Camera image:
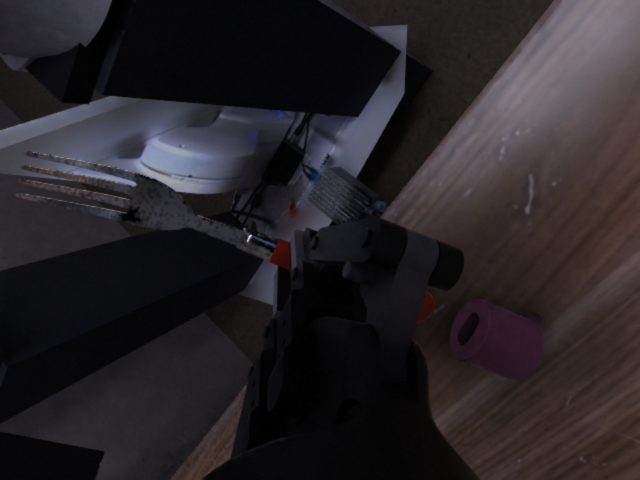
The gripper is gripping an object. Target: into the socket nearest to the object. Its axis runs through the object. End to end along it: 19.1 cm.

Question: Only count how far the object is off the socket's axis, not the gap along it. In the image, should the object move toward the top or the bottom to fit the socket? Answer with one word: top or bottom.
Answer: bottom

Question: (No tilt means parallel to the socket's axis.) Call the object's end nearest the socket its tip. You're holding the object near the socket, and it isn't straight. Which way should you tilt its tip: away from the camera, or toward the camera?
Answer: toward

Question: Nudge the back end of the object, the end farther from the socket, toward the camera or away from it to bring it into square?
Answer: Away from it
